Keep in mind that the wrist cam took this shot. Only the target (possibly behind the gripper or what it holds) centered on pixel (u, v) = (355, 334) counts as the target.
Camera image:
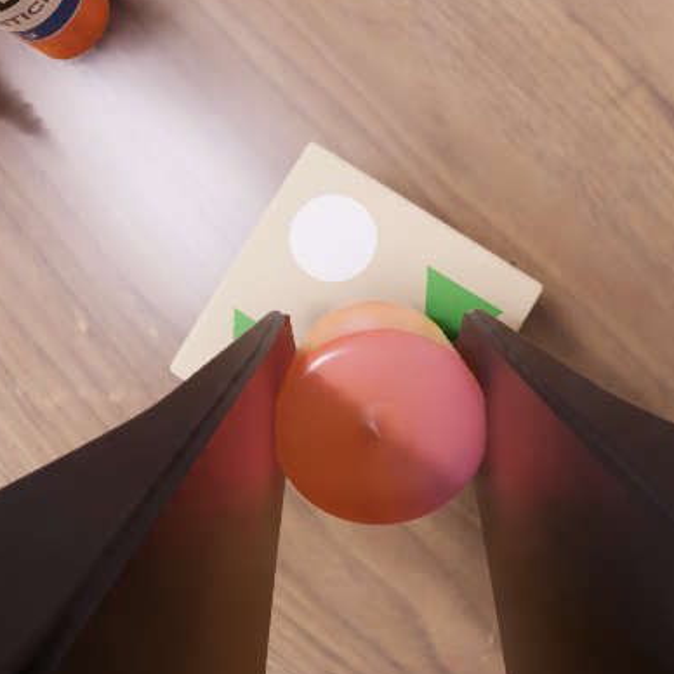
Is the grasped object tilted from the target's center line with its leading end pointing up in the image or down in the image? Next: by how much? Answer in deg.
Up, 1.3°
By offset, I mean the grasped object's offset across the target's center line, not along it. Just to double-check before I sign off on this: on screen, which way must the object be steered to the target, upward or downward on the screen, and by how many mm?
Upward, 7.0 mm
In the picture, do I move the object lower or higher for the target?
Move it higher in the picture.
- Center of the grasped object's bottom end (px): [375, 380]
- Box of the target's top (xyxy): [165, 137, 547, 510]
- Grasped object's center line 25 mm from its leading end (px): [381, 436]
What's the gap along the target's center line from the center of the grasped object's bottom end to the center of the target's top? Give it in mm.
Can't tell exactly when looking along the axis: about 0 to 8 mm. A side view would help.
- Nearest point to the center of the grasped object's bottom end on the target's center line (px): [355, 339]
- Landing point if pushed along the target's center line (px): [374, 374]
